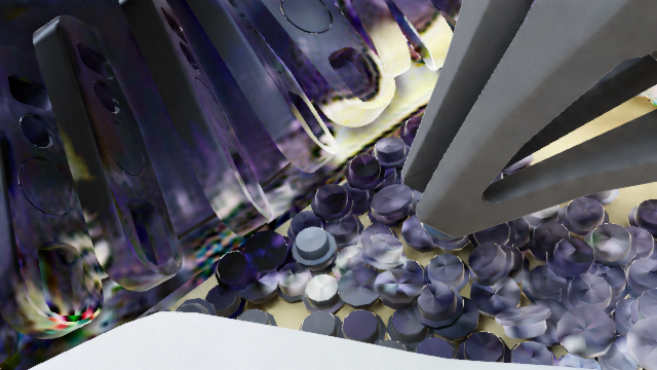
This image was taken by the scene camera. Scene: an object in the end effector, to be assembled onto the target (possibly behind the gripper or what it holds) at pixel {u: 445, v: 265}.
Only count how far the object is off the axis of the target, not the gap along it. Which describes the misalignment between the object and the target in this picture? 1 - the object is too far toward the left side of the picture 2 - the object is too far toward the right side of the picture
2

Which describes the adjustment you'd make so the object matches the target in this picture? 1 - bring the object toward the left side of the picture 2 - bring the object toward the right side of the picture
1

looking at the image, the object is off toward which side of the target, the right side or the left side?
the right side
